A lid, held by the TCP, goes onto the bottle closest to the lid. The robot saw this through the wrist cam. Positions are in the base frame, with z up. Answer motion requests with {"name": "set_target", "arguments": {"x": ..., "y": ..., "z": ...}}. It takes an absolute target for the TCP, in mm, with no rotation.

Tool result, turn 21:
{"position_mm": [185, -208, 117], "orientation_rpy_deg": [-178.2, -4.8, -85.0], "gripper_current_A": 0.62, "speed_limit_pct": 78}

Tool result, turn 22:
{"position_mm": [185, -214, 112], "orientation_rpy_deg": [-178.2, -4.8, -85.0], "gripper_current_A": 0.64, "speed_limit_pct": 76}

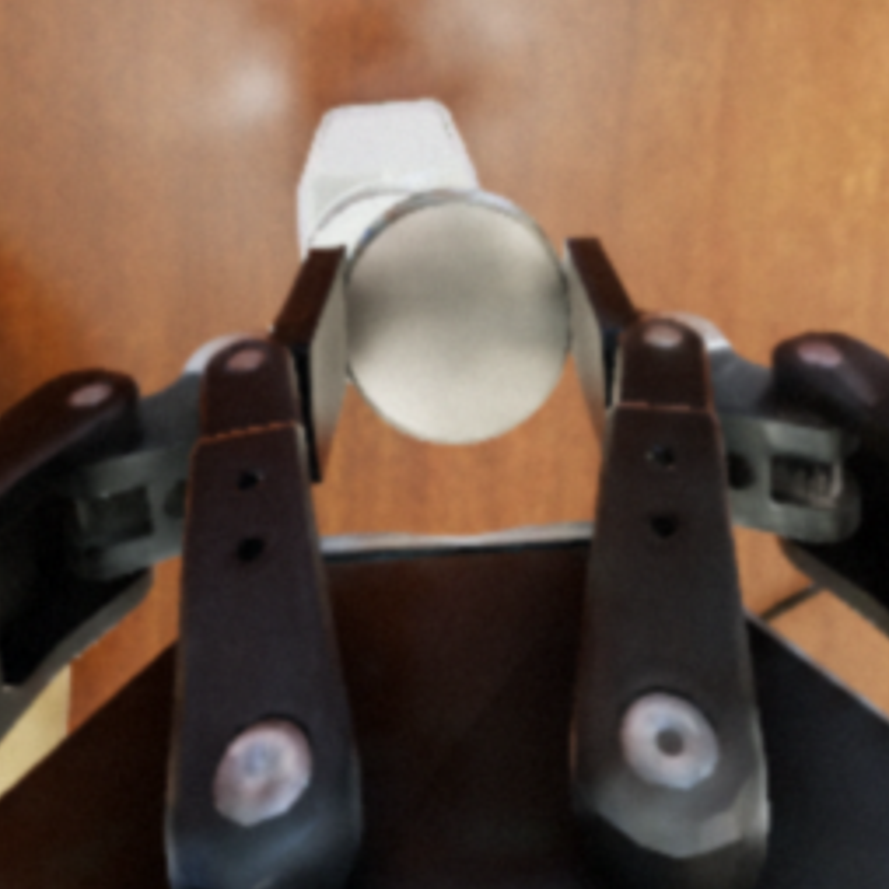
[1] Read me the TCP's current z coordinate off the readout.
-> 112
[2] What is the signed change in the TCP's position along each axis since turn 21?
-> [0, -6, -5]
